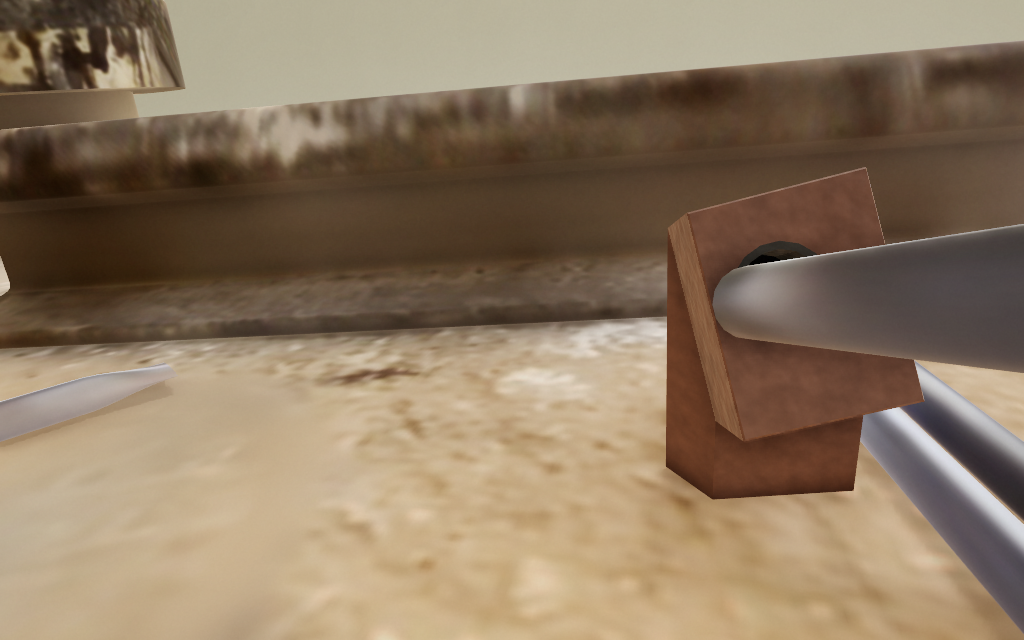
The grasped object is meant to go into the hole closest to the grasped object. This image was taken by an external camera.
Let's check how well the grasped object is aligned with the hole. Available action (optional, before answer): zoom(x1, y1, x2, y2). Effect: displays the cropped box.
zoom(590, 150, 950, 510)
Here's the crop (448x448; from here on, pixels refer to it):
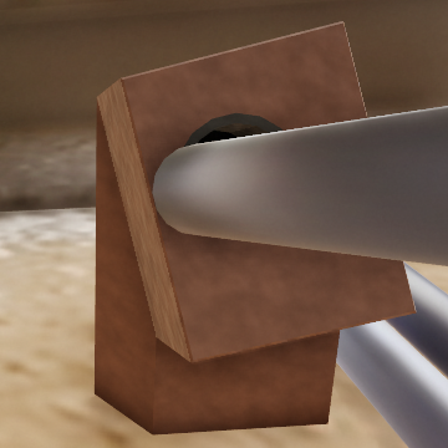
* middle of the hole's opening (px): (238, 173)
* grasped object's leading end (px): (197, 189)
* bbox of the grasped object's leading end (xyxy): [152, 144, 241, 235]
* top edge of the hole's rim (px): (235, 123)
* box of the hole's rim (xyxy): [186, 123, 291, 224]
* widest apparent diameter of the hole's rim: 105 px
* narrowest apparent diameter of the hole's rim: 99 px
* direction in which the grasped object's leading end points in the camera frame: [-0.05, -0.02, 1.00]
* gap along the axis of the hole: 0.0084 m
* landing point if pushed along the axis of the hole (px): (178, 190)
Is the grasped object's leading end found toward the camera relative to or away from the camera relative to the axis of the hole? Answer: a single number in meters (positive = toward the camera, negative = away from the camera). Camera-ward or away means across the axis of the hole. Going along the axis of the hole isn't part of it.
+0.0080
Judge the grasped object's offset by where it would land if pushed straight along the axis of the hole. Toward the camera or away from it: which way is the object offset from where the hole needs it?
Toward
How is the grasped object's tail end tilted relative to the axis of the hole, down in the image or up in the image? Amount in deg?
down, 1°
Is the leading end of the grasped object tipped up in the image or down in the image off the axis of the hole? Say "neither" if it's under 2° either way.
neither
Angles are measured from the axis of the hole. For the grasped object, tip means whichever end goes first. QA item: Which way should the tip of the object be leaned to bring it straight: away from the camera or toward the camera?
The tip should be leaned 8° away from the camera.
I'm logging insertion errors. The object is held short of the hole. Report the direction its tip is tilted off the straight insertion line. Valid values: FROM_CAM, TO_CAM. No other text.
TO_CAM
